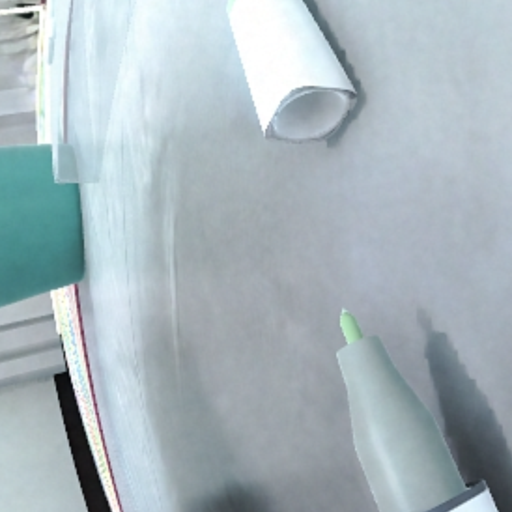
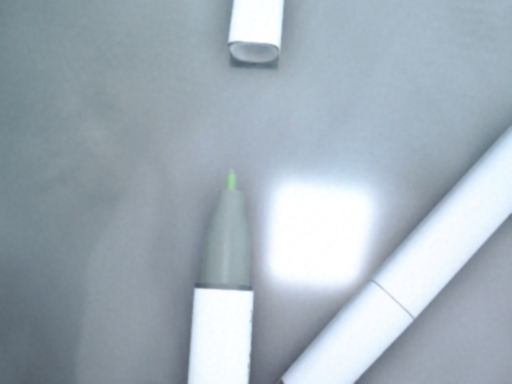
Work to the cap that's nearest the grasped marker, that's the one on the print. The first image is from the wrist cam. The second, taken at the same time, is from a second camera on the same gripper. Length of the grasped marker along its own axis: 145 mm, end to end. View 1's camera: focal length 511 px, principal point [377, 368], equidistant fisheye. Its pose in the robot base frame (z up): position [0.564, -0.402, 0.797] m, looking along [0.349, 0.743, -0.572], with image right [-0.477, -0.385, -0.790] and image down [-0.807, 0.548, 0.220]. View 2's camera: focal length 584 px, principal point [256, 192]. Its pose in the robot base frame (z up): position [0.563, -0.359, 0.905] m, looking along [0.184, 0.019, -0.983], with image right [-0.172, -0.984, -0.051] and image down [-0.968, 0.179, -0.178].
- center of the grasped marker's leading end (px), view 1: [342, 307]
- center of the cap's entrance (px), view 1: [310, 116]
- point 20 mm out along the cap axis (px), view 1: [350, 211]
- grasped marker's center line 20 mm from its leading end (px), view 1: [397, 438]
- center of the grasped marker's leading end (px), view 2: [232, 168]
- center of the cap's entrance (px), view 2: [253, 53]
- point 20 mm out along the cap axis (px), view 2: [246, 122]
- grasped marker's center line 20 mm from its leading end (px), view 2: [227, 246]
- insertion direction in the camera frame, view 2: [0.10, -0.98, 0.17]
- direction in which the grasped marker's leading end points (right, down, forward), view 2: [0.05, -0.98, 0.17]
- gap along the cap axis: 35 mm
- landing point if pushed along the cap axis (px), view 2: [245, 42]
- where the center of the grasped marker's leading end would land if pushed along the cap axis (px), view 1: [272, 123]
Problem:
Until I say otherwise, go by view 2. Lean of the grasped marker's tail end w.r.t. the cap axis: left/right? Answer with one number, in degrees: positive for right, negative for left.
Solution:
+2
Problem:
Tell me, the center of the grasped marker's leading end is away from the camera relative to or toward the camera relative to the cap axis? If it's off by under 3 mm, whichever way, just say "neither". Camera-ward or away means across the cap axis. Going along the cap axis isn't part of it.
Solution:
toward
